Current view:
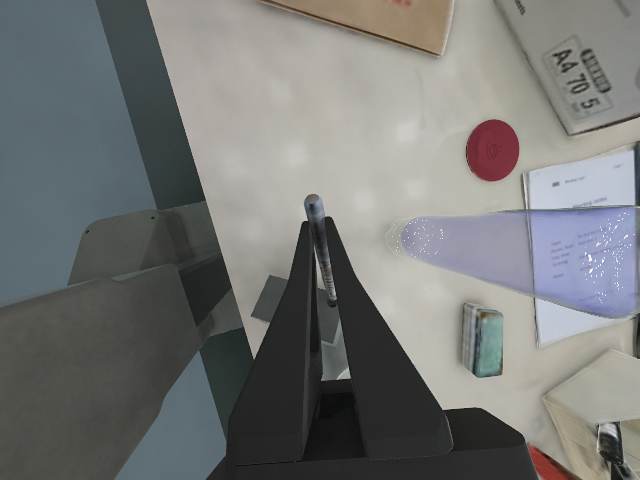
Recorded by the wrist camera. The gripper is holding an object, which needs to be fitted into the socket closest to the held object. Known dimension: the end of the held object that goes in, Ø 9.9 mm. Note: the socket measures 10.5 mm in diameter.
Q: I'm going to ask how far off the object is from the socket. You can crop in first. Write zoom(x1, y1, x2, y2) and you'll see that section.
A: zoom(260, 260, 360, 360)
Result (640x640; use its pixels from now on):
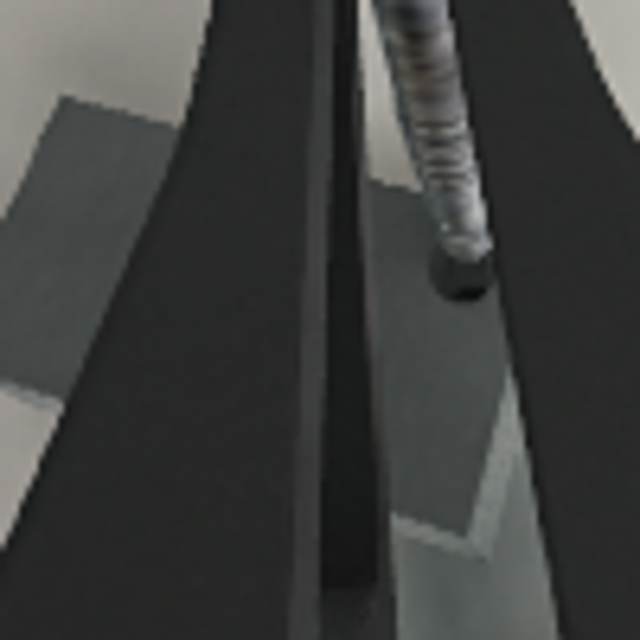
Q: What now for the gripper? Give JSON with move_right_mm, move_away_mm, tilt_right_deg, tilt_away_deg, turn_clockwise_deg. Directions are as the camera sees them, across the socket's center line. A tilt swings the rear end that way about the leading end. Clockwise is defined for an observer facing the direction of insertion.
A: {"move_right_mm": -2.2, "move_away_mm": -1.5, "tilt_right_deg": -1, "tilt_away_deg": -2, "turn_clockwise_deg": 0}
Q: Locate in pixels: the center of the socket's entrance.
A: (461, 268)
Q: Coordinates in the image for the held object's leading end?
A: (467, 234)
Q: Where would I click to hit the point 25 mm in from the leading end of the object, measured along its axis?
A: (454, 171)
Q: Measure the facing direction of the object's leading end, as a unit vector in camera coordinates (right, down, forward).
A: [0.12, 0.56, 0.82]
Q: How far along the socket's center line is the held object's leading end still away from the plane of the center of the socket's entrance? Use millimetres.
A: Can't tell exactly at this size: probably 0 to 15 mm. A closer look would help.
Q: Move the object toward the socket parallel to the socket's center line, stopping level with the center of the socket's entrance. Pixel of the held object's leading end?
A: (472, 255)
